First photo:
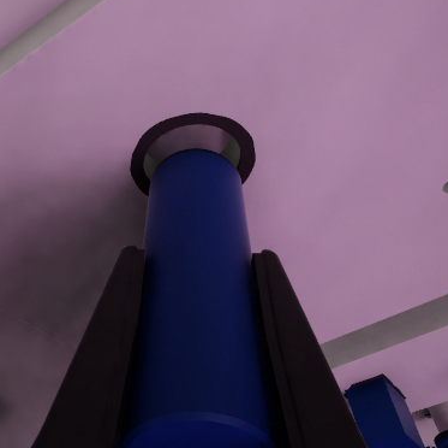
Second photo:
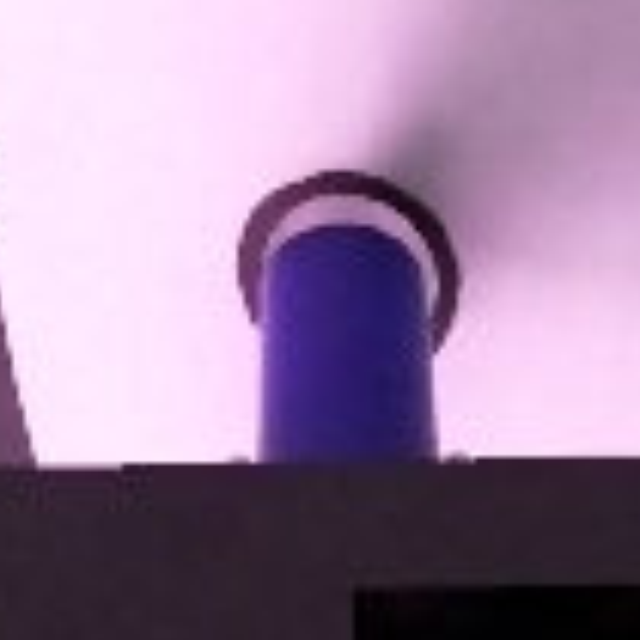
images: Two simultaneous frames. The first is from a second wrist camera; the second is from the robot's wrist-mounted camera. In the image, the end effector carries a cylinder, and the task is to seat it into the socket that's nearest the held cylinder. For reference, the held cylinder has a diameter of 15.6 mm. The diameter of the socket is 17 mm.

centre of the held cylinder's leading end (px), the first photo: [195, 187]
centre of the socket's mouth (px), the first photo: [192, 162]
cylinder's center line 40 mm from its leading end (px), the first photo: [197, 387]
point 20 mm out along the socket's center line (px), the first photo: [211, 255]
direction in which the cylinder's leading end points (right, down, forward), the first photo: [0.06, -0.50, 0.87]
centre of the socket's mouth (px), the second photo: [348, 278]
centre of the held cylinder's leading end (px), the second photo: [342, 284]
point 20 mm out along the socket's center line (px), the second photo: [320, 413]
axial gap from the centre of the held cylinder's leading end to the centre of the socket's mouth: 4.1 mm
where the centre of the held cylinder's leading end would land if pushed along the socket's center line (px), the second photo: [348, 259]
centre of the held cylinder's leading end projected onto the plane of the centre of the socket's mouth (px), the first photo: [192, 170]
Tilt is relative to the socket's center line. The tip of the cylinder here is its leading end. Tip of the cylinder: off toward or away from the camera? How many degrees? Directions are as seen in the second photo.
Toward, 11°
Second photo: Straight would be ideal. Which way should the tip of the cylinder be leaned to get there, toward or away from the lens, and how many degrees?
Away from the lens, 11°
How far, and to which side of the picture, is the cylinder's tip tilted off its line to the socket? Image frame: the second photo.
11° to the left
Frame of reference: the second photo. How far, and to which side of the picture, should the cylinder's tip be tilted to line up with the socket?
11° to the right
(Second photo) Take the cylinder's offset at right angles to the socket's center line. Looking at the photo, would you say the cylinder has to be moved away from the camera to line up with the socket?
Yes
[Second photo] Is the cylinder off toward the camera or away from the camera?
toward the camera
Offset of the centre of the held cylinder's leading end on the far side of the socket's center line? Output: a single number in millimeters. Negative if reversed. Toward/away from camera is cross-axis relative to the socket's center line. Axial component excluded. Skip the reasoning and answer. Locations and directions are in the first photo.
1.9
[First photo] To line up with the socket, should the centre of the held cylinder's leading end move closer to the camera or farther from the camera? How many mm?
closer, 1.9 mm
